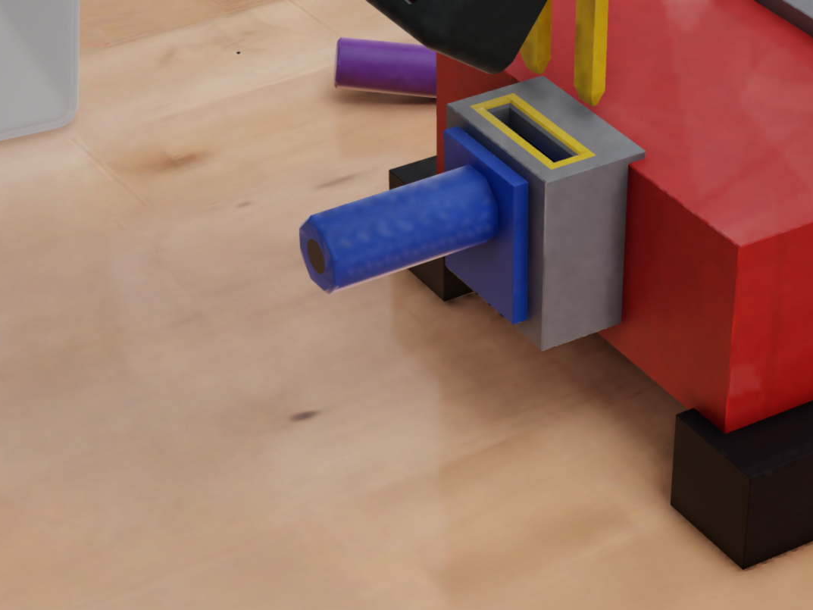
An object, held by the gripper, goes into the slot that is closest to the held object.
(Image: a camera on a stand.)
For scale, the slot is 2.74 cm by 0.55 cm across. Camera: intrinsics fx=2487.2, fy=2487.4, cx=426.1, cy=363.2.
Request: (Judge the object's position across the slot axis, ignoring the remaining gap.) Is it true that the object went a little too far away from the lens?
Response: Yes
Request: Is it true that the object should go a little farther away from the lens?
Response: No
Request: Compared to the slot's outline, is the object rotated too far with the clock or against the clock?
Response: against
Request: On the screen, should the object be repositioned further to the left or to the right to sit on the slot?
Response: It should be repositioned further to the left.
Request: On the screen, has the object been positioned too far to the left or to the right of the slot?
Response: It has been positioned too far to the right.
